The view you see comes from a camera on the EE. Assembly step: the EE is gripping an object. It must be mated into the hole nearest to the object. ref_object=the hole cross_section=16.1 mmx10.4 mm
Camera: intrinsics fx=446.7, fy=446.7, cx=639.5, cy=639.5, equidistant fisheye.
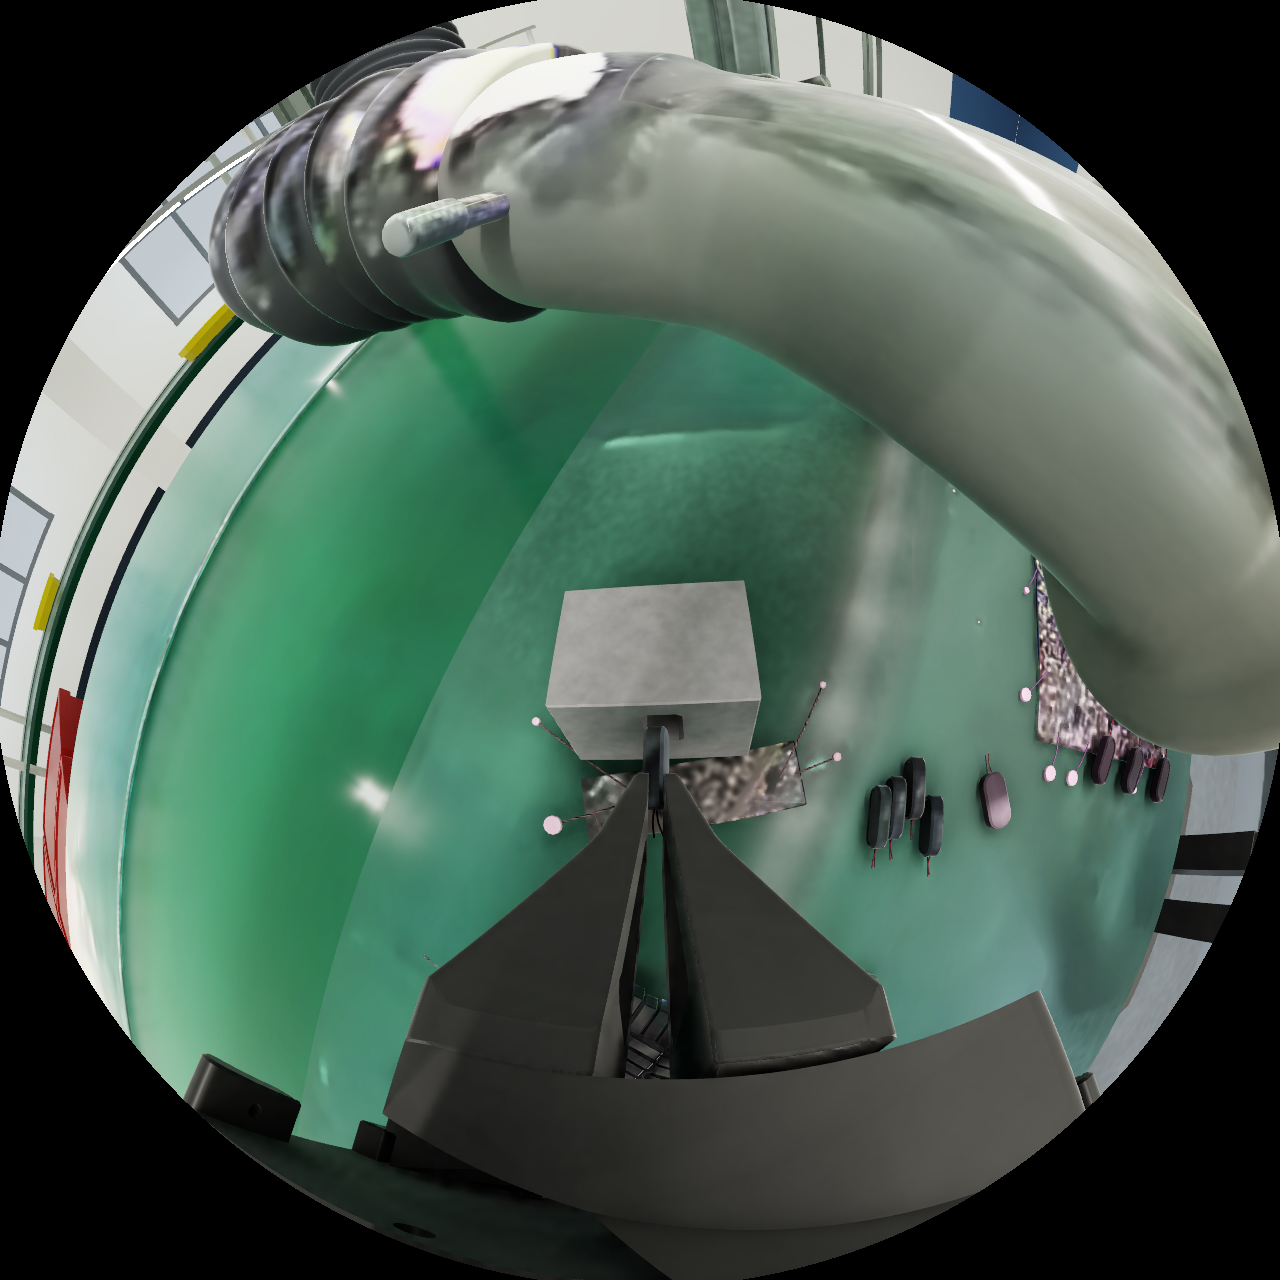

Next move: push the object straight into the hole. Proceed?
No. Swing the object's back end 11 deg closer to the camera, pivoting on its leading end. Twist it 5 deg clockwise, as seen from its back end. Move the object 2.0 mm farther from the camera. Then slide it straight in.
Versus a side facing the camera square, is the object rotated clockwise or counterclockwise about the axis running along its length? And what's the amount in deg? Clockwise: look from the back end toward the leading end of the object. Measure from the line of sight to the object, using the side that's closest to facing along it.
10 deg counterclockwise
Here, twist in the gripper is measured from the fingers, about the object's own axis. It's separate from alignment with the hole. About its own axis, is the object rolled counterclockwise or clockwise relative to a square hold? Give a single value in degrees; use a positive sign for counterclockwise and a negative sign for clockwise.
11
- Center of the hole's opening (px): [663, 728]
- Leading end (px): [657, 726]
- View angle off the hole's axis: 65 deg
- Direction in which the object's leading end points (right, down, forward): [0.03, -0.91, 0.42]
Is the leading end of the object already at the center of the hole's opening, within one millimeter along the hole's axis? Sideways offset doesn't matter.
Yes
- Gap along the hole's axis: 0.4 mm
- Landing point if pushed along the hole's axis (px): [657, 725]
